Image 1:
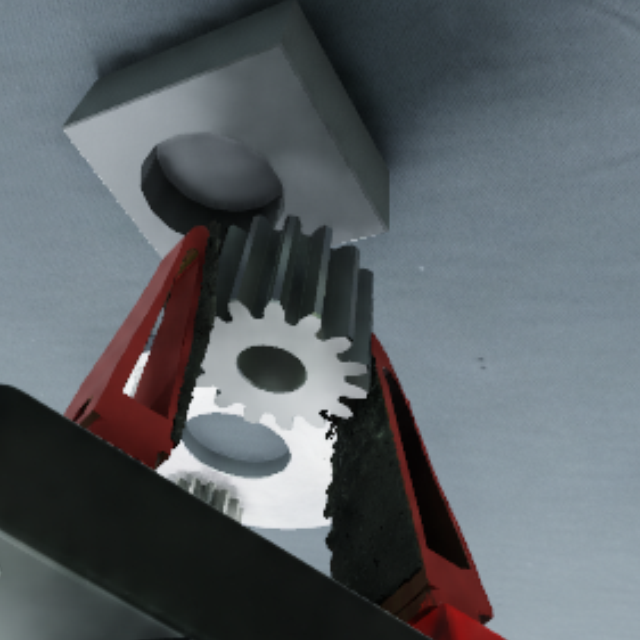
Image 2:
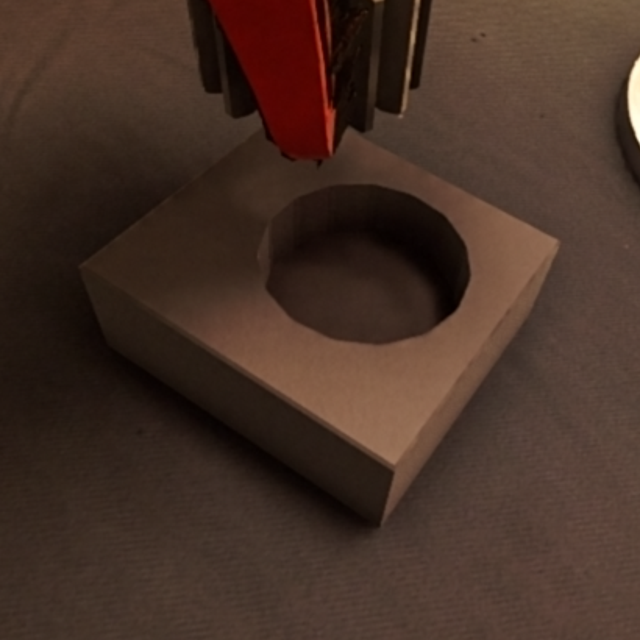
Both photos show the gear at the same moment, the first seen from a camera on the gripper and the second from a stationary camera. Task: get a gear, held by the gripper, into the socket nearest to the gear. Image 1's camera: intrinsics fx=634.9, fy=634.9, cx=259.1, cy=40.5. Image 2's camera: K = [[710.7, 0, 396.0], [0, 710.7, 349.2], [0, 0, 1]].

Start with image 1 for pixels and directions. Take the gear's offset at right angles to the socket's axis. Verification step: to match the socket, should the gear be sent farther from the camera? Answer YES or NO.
YES

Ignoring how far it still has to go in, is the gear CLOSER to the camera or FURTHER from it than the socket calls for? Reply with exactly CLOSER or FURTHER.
CLOSER

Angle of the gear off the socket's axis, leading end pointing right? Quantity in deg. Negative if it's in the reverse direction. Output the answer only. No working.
1

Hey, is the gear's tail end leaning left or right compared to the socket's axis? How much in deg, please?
1° left

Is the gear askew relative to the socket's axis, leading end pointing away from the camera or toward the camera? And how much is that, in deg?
1° away

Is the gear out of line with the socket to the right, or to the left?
right
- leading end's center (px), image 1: (289, 278)
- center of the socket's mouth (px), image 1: (211, 192)
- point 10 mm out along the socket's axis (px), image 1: (202, 216)
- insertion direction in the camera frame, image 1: [0.18, -0.48, 0.86]
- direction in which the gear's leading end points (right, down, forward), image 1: [0.19, -0.46, 0.87]
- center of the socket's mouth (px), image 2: (366, 257)
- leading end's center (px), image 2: (310, 66)
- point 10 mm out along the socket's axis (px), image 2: (370, 222)
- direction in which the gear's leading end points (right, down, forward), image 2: [-0.10, 0.54, 0.83]
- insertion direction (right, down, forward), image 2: [-0.11, 0.57, 0.82]
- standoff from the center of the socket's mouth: 27.1 mm
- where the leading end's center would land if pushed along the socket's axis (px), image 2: (308, 174)
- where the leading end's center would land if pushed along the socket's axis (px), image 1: (302, 202)
